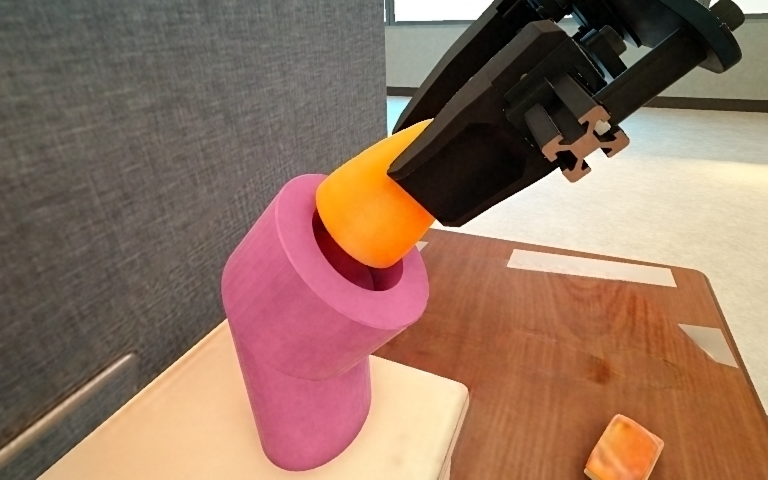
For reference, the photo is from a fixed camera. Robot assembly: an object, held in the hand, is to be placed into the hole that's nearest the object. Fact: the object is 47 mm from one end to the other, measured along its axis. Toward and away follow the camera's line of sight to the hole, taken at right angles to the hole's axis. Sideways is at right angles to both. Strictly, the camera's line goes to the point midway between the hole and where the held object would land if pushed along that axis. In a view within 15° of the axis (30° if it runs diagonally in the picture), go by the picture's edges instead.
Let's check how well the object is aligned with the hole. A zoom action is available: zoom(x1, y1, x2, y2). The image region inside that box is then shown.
zoom(240, 150, 420, 330)
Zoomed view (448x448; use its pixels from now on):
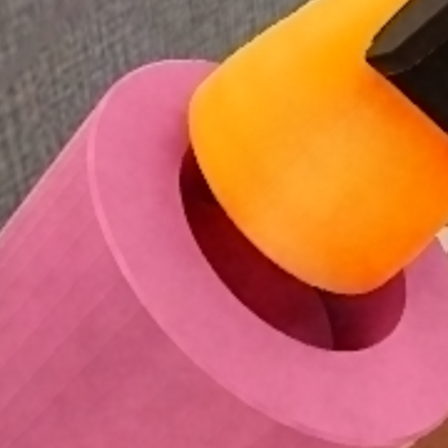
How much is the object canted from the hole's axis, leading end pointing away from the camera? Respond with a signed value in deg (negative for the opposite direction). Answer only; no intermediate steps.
-4
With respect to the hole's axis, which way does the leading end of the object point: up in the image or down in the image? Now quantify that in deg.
up, 3°
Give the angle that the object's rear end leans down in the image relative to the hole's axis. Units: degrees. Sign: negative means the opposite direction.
3
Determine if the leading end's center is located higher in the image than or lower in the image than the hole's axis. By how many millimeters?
higher, 5.1 mm
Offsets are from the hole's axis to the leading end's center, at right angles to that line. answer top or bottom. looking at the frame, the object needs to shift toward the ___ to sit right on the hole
bottom
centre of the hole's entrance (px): (300, 234)
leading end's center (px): (294, 187)
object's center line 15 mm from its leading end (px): (370, 118)
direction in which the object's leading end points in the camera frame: [-0.68, 0.57, 0.46]
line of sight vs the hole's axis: 55°
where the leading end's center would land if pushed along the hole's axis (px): (279, 202)
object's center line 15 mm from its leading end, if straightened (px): (363, 116)
